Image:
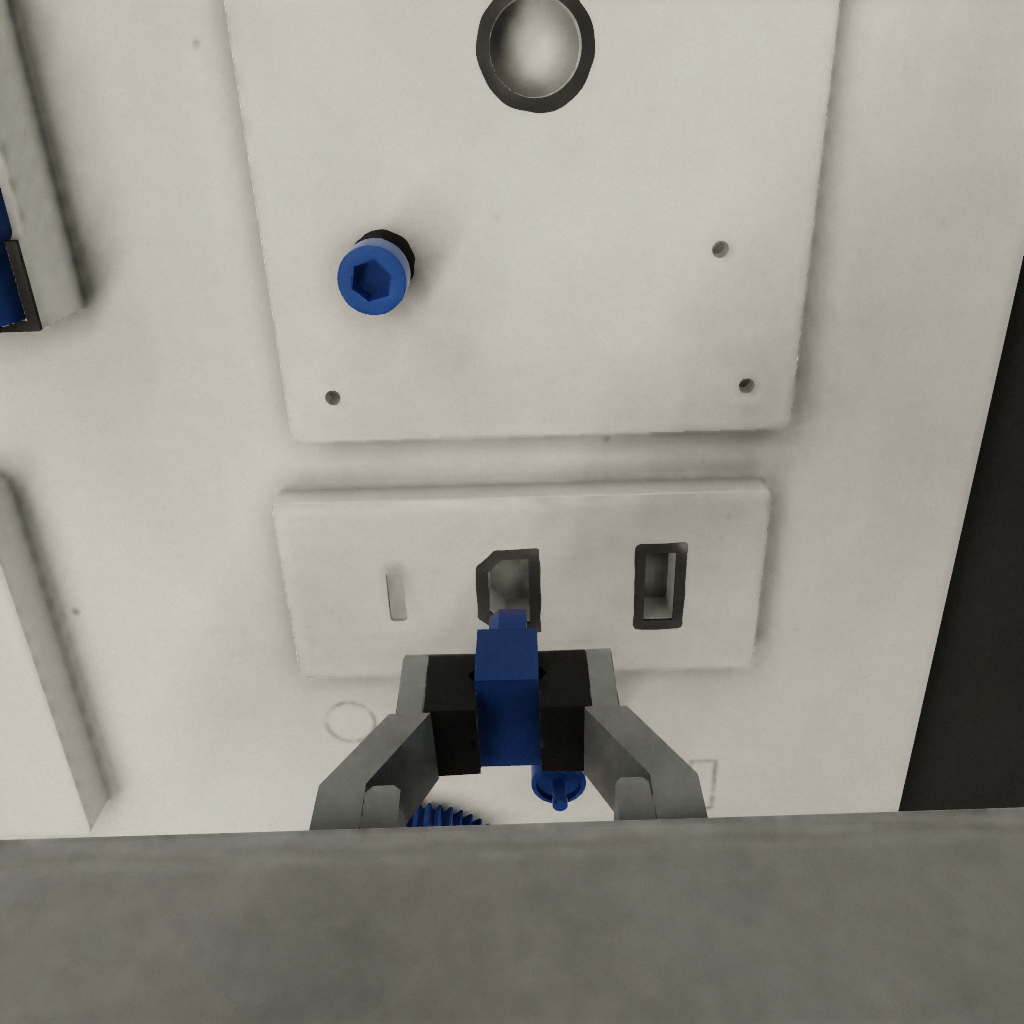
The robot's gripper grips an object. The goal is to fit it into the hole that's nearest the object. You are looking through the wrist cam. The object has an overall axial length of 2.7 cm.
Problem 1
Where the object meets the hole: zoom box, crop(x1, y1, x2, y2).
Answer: crop(320, 460, 620, 760)
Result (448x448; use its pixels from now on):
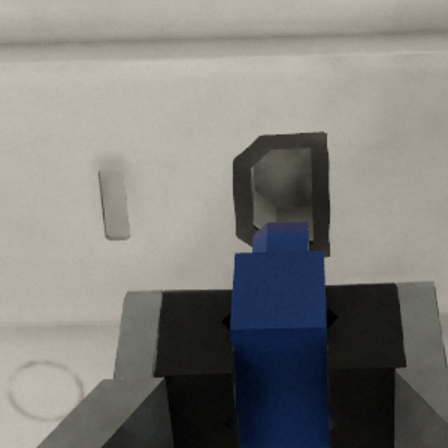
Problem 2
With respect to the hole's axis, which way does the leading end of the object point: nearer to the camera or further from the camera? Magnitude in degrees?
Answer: Nearer, 1 deg
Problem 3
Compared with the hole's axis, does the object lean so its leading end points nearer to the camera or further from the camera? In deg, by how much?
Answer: Nearer, 1 deg
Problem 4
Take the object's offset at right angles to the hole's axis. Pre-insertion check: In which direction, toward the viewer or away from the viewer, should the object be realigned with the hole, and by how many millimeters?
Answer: Away from the viewer, 3 mm
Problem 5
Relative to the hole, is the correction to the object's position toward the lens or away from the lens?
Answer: Away from the lens
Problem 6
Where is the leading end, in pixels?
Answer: (282, 270)
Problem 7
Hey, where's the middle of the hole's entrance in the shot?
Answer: (282, 197)
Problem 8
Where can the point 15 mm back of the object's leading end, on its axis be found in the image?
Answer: (281, 336)
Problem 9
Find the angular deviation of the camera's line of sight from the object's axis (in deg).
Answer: 36 deg
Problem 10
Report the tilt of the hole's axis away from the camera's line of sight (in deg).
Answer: 32 deg
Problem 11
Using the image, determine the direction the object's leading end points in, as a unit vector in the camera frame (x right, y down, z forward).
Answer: [0.00, -0.46, 0.89]
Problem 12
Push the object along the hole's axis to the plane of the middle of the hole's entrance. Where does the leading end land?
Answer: (282, 179)
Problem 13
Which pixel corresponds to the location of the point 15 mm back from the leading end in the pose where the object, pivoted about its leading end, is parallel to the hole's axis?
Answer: (282, 335)
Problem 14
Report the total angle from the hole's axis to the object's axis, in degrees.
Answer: 1 deg
